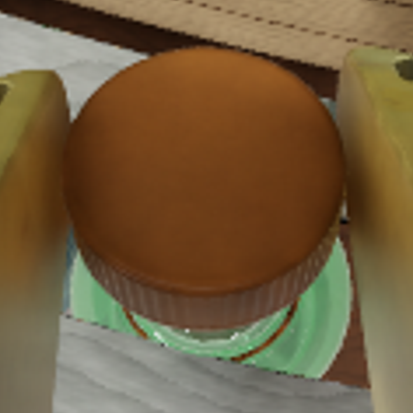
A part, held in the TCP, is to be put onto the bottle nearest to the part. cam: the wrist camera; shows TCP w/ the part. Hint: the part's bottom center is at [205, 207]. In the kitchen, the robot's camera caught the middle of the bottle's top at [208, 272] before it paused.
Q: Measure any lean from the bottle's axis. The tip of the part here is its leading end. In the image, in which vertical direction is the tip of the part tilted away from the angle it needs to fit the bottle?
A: Down

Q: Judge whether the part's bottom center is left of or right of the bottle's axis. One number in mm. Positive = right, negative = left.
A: -0.5

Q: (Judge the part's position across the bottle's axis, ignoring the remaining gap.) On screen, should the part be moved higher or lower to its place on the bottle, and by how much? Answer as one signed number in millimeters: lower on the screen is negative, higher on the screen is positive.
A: -4.7 mm

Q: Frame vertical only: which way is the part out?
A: Toward the top
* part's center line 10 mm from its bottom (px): [203, 169]
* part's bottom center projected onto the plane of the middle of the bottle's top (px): [205, 242]
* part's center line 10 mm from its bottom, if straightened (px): [205, 193]
